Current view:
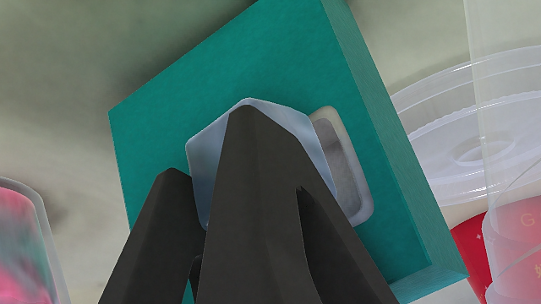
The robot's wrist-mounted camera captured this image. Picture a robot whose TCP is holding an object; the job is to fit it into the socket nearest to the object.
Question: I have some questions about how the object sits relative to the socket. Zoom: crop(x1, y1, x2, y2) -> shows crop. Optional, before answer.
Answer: crop(230, 74, 460, 304)
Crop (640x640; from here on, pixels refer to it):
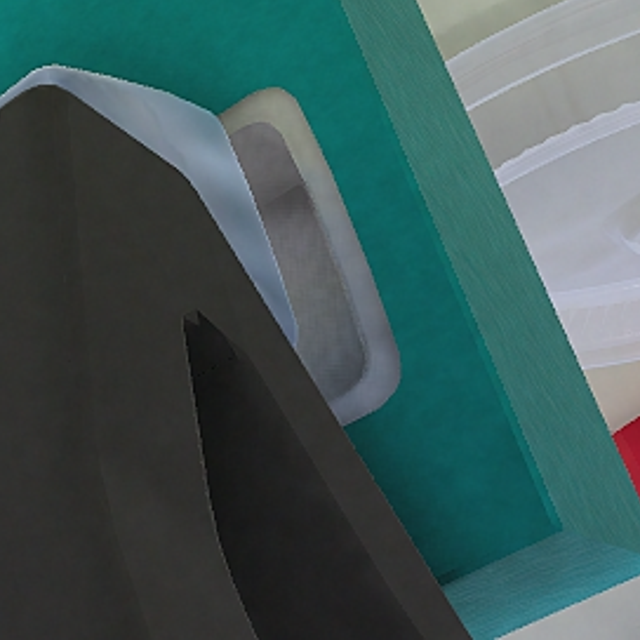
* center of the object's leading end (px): (170, 289)
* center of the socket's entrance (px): (196, 309)
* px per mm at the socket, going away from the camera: 12.2
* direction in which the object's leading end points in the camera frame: [0.65, 0.17, 0.74]
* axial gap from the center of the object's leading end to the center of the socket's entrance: 4 mm
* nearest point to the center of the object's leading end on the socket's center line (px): (168, 298)
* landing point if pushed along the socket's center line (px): (198, 300)
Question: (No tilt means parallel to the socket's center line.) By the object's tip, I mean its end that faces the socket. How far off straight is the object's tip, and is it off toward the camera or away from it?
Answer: 4°, toward the camera
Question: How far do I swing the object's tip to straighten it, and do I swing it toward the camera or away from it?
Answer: 4°, away from the camera
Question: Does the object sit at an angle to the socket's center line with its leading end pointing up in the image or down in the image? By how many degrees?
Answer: 6° up
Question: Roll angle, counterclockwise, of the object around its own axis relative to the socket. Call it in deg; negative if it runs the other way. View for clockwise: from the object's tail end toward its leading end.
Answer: -3
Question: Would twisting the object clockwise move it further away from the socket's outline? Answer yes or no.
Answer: Yes
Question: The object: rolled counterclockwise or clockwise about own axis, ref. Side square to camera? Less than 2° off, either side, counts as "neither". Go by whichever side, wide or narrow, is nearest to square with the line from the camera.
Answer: counterclockwise
